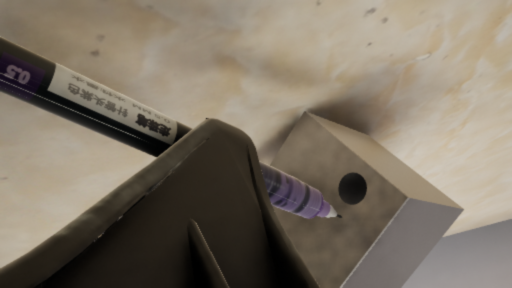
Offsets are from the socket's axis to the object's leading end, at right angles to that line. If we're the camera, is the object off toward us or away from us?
away from us
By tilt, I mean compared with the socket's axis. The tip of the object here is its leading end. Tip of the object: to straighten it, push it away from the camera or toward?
Away
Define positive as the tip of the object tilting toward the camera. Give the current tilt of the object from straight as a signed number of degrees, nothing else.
8
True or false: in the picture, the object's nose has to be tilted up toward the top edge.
True
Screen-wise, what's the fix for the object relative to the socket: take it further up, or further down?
Take it further up on the screen.
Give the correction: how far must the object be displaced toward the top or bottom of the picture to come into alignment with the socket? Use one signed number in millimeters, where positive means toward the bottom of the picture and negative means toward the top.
-10 mm
